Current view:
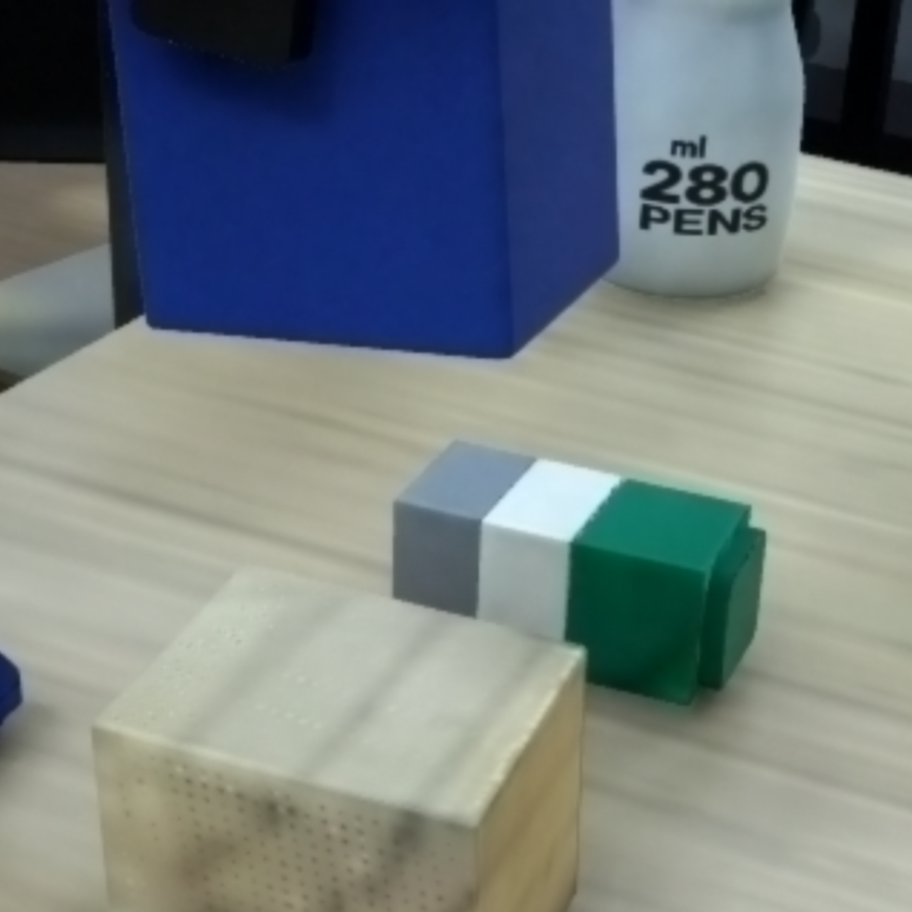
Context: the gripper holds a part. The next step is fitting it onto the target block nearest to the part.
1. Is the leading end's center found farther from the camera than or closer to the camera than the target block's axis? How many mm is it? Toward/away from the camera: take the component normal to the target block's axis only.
Closer, 3.7 mm
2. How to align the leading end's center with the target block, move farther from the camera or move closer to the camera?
Farther
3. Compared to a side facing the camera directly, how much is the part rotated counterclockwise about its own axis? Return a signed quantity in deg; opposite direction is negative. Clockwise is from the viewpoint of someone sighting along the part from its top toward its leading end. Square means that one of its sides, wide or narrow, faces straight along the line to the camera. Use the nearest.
-26
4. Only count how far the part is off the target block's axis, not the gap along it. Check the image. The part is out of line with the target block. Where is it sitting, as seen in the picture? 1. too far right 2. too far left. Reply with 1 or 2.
1
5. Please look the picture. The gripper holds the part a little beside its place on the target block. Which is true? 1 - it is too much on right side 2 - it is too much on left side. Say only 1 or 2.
1
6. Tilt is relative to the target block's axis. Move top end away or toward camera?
toward
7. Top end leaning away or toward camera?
away
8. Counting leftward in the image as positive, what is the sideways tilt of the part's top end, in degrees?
5°
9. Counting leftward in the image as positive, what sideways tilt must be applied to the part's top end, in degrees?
-5°
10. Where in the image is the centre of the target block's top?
(351, 681)
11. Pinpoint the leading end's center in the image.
(395, 299)
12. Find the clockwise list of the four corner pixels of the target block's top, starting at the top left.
(70, 719), (247, 559), (606, 647), (476, 826)
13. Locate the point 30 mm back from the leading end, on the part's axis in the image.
(380, 81)
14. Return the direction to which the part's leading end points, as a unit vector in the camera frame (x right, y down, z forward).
[0.00, 0.92, 0.40]
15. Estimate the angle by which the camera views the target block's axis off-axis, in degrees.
58°
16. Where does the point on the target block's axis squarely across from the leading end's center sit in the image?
(354, 287)
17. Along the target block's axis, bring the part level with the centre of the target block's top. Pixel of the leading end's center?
(388, 694)
